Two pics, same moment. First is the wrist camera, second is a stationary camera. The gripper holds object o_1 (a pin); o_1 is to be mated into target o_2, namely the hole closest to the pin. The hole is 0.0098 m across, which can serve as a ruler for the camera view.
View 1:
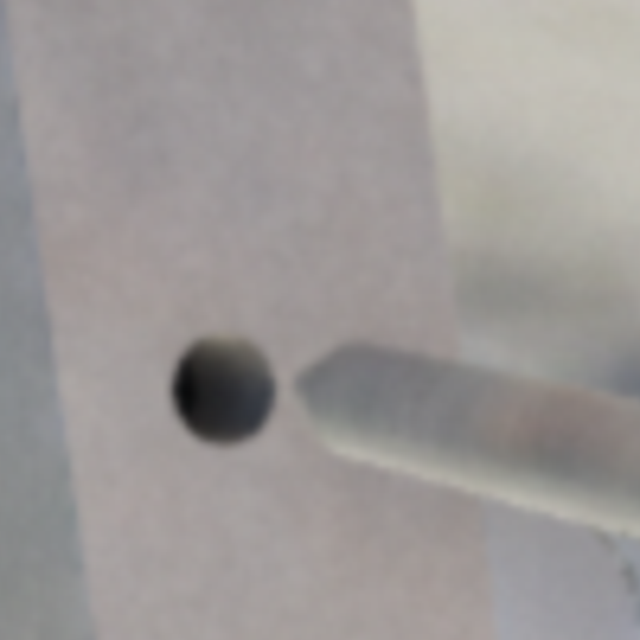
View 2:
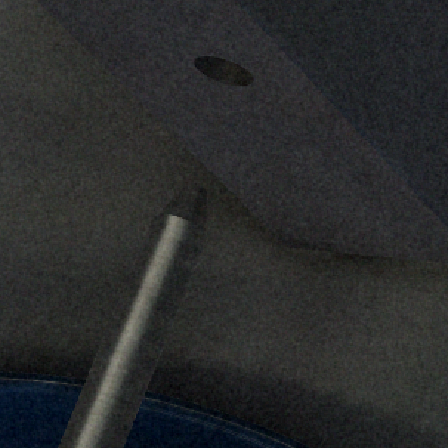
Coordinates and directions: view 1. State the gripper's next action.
Tilt the pin's tail end 7.0° up in the image, pivoting on its leading end. Shift the pin 2.1 mm away from the camera. Then push it straight in.
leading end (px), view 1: (312,387)
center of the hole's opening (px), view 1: (224,389)
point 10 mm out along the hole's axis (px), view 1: (277,388)
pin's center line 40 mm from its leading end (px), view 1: (577,453)
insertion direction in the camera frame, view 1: [-0.43, -0.09, 0.90]
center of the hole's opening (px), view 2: (223,71)
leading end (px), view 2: (196,188)
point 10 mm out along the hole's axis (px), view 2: (204,127)
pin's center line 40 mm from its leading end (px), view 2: (105,410)
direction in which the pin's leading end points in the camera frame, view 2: [0.34, -0.83, 0.44]
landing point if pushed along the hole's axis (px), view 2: (236,72)
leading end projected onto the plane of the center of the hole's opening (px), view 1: (202,389)
